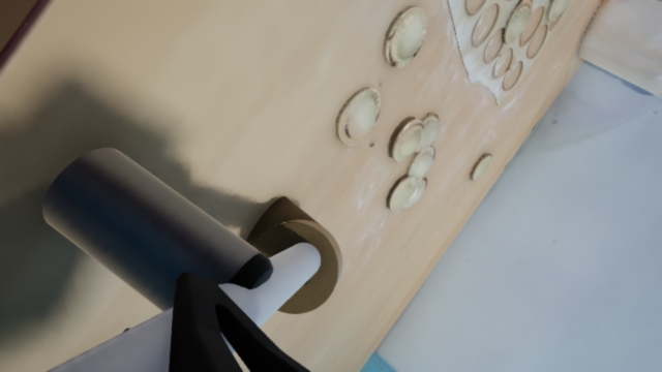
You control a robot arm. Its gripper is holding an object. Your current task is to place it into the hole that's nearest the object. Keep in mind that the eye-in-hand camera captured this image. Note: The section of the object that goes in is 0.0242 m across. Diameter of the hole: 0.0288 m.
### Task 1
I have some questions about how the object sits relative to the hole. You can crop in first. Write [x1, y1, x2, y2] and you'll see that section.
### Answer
[230, 210, 340, 320]
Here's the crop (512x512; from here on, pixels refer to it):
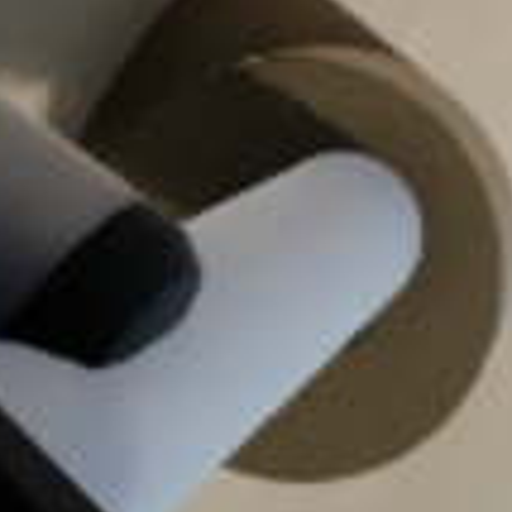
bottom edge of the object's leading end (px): (343, 312)
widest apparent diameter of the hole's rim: 190 px
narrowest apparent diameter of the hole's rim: 181 px
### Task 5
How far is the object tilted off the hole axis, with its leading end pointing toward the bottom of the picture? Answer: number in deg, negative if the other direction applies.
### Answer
+1.1
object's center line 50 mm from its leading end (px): (259, 292)
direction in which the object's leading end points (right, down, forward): [0.15, 0.01, 0.99]
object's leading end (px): (343, 232)
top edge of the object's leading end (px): (343, 151)
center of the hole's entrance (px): (292, 271)
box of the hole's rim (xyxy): [201, 177, 384, 364]
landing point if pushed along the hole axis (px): (347, 228)
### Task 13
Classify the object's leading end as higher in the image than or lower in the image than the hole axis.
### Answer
higher
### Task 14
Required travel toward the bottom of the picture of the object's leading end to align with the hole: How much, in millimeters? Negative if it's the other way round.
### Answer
+6.7
